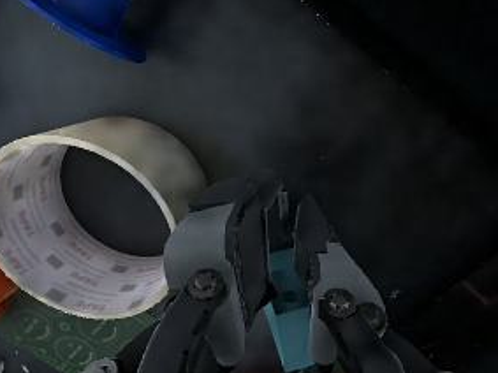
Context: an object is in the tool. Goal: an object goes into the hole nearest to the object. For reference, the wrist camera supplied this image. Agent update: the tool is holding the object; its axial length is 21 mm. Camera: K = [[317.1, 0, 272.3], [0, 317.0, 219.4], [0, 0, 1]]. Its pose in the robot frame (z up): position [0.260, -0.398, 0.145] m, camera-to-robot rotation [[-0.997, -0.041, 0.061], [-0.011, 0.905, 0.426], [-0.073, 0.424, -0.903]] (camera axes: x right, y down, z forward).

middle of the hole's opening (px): (290, 296)
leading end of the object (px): (287, 239)
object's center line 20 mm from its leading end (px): (282, 193)
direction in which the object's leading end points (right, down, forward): [0.11, 0.93, 0.34]
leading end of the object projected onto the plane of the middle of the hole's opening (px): (295, 295)
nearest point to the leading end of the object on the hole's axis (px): (282, 240)
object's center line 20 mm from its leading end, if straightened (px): (281, 194)
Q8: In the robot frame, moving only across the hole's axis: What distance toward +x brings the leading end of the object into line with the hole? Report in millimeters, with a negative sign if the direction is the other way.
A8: 2.2
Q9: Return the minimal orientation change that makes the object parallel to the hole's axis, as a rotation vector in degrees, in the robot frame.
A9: [-4, -1, 1]
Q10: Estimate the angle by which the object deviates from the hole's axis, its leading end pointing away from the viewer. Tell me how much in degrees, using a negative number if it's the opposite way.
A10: -4
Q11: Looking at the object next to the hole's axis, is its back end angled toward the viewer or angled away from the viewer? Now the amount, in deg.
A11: away, 4°
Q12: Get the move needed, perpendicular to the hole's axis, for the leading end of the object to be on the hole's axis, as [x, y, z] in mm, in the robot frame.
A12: [2.2, 0.3, 0.8]
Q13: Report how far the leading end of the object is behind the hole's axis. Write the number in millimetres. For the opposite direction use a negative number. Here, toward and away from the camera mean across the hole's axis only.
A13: 0.5
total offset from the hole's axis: 2.4 mm
